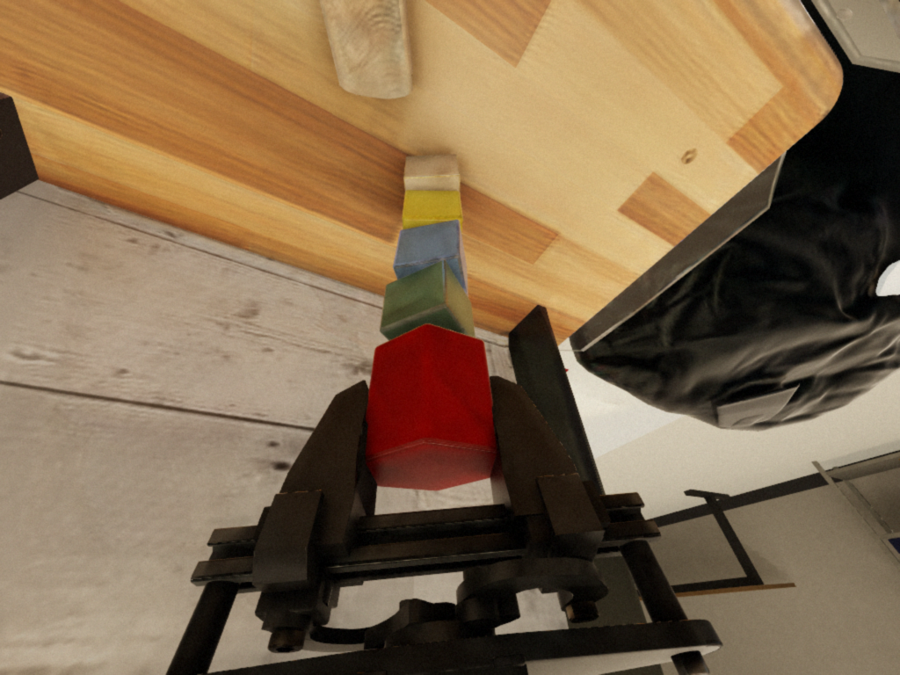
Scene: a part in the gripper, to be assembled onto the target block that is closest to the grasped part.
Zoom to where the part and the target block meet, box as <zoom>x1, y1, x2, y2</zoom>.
<zoom>310, 300, 570, 560</zoom>
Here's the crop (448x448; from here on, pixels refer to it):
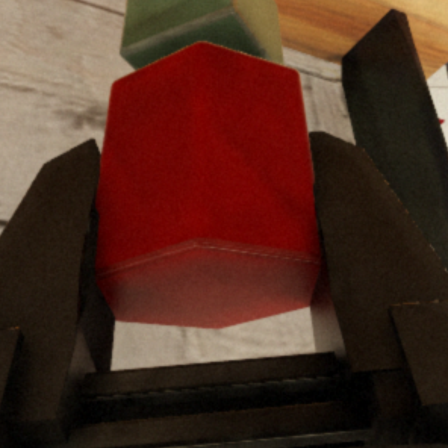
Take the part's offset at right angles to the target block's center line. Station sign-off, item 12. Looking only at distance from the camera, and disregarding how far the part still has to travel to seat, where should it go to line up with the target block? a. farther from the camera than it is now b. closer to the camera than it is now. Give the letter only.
a
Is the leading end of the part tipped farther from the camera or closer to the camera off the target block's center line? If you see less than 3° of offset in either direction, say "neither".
neither
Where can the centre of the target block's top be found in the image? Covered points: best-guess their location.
(206, 71)
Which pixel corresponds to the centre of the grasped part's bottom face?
(209, 105)
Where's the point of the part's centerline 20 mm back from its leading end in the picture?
(213, 190)
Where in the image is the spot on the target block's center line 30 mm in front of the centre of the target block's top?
(209, 186)
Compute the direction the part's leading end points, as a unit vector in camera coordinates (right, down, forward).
[-0.07, -0.76, 0.65]
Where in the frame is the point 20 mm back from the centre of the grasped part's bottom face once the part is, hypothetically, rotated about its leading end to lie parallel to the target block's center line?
(212, 189)
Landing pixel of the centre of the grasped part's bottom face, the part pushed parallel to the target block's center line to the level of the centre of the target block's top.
(207, 63)
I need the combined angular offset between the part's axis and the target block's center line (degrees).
1
